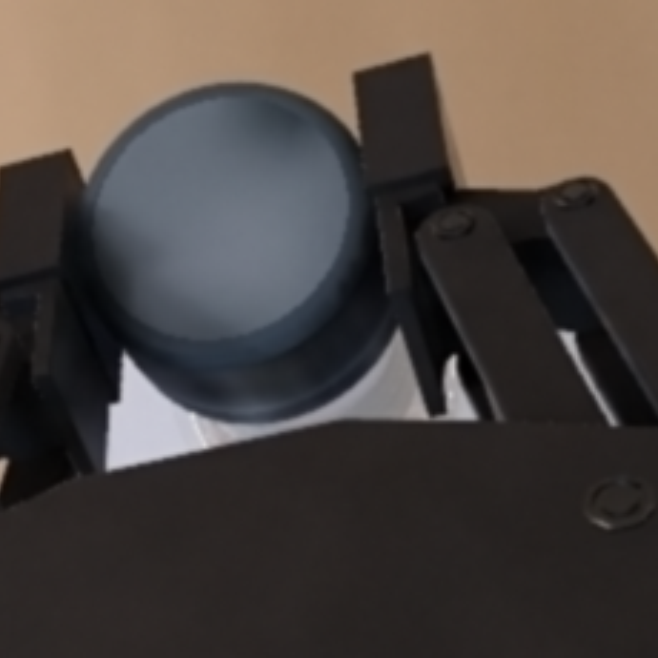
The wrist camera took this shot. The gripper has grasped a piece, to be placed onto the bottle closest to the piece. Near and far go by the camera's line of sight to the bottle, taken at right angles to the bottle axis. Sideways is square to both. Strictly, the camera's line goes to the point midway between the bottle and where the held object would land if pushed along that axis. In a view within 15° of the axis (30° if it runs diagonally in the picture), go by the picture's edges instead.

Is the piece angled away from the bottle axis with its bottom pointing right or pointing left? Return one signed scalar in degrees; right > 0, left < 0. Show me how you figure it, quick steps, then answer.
Bottom at (262, 284)
10 mm back along its center line: (238, 247)
If it were straight, that would be at (242, 250)
The difference has a component of 2.5 px left
At about 10.16 px/mm, that's 2.5 / 10.16 = 0.2 mm
Its tail end leans asin(0.2 / 10) = 1° that way, so its bottom points right
Answer: +1

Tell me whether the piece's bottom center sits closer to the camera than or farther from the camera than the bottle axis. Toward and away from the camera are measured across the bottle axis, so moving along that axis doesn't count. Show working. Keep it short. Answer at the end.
Bottom at (262, 284), bottle at (286, 324)
Gap along the axis ≈ 6.9 mm
Pushed straight on, it lands at (274, 306)
Its miss has a component of 21.2 px farther from the camera
Scale that way ≈ 8.76 px/mm
Offset = 21.2 / 8.76 = 2.4 mm
Answer: farther
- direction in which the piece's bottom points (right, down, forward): [0.31, 0.35, 0.88]
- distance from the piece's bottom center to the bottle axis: 2.4 mm
